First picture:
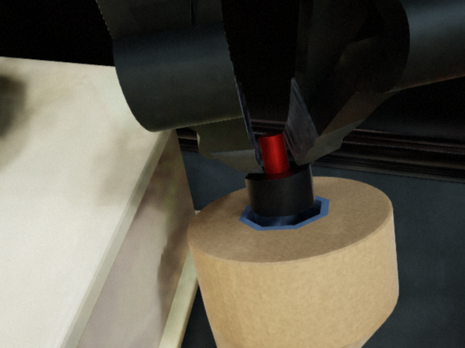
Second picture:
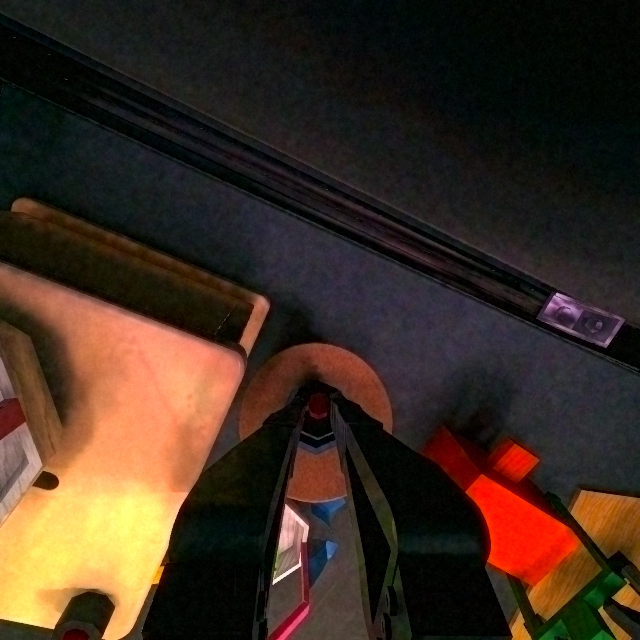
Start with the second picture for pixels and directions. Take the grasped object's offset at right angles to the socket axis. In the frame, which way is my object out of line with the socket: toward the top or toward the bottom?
top

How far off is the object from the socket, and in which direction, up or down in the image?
2 mm up

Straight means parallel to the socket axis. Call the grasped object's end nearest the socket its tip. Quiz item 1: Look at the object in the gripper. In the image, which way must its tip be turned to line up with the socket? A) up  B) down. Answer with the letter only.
A

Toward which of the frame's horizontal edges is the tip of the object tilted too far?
Toward the bottom edge
